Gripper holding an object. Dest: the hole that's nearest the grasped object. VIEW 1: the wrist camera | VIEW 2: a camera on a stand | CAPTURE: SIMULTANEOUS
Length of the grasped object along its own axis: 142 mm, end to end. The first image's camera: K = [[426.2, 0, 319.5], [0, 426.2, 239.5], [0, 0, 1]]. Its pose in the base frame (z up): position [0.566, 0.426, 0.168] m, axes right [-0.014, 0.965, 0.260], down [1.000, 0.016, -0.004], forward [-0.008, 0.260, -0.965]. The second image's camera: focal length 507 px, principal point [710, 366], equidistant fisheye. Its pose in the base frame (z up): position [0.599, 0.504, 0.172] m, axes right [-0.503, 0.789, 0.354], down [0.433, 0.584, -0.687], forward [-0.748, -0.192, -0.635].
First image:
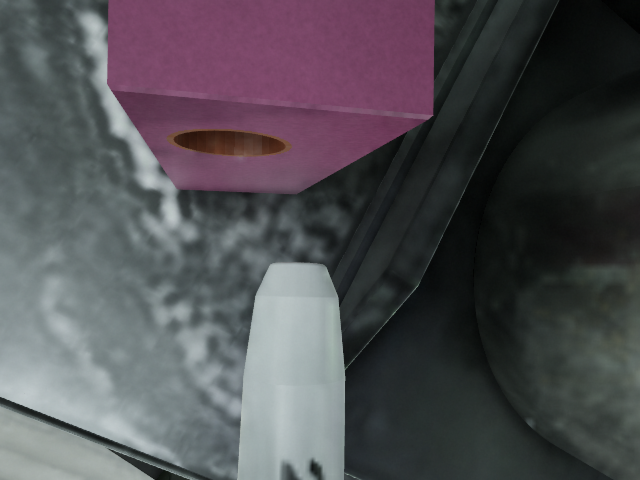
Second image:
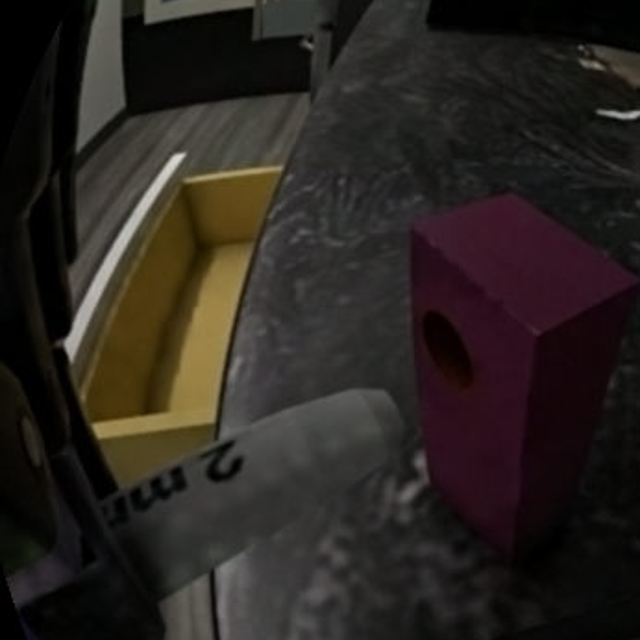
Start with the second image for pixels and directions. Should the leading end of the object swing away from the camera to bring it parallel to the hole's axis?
no
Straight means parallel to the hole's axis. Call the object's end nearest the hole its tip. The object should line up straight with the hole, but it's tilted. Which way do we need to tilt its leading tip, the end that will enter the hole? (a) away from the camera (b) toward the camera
b
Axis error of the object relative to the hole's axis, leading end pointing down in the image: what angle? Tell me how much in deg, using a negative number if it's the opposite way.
5
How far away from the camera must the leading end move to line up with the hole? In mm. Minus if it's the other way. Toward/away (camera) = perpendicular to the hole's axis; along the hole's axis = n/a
12.7
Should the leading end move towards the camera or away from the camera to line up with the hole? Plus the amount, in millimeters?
away, 12.7 mm
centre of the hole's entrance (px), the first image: [231, 144]
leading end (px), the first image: [297, 263]
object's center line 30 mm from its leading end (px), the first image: [294, 427]
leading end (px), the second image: [392, 413]
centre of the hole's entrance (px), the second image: [446, 351]
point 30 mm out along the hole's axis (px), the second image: [342, 410]
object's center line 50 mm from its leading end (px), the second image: [176, 528]
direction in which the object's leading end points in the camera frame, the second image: [0.48, -0.34, 0.81]
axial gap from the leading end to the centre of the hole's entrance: 23.3 mm
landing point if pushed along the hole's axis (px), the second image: [478, 363]
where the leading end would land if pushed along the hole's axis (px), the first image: [299, 142]
